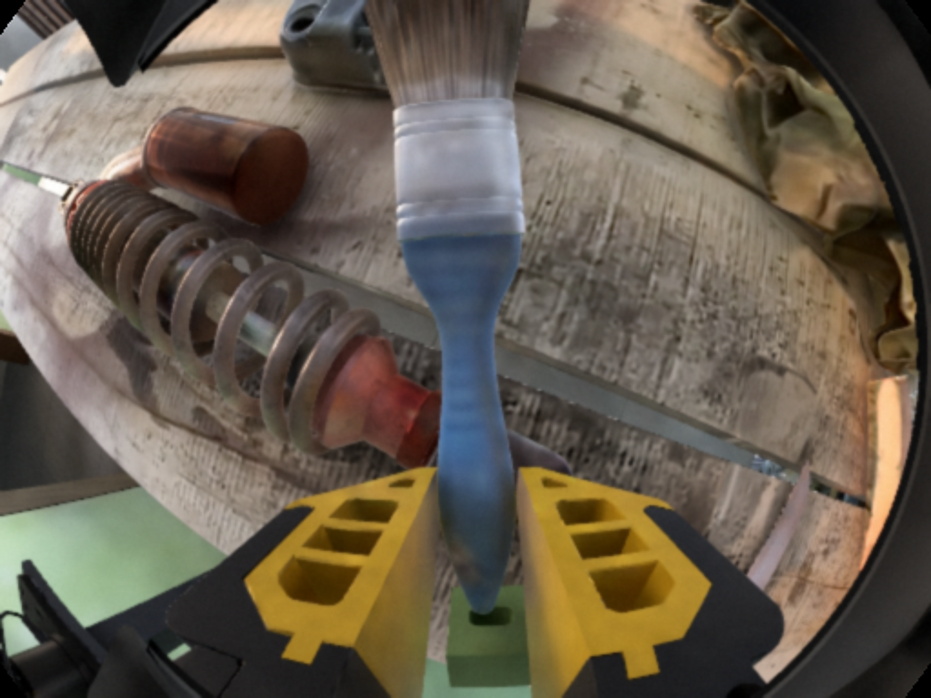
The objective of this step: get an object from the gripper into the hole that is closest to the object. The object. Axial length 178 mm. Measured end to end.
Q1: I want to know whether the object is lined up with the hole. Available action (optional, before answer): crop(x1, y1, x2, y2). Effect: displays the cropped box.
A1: crop(380, 480, 570, 670)
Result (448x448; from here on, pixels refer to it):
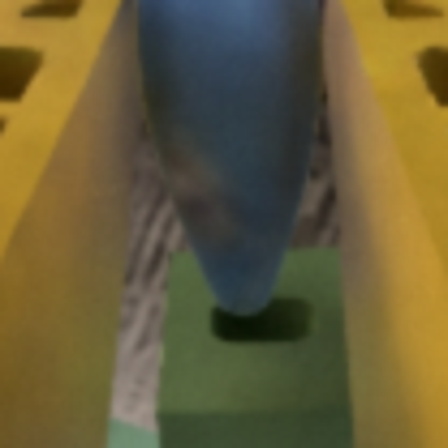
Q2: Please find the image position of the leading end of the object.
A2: (243, 310)
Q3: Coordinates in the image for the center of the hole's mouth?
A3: (263, 319)
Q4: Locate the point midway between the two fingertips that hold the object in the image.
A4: (229, 8)
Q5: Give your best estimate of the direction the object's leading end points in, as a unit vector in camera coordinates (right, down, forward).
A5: [0.06, 0.99, 0.13]
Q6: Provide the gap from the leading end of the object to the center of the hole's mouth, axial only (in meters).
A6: 0.0047 m
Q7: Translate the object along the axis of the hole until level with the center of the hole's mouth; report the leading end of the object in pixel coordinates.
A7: (244, 331)
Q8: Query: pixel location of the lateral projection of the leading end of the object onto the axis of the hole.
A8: (263, 298)
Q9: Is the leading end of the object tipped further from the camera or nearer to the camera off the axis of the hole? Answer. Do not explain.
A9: Nearer
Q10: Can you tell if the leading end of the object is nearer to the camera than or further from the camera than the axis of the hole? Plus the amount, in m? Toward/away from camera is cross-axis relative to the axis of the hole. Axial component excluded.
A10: Nearer, 0.0020 m
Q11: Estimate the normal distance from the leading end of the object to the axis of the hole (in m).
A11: 0.0032 m
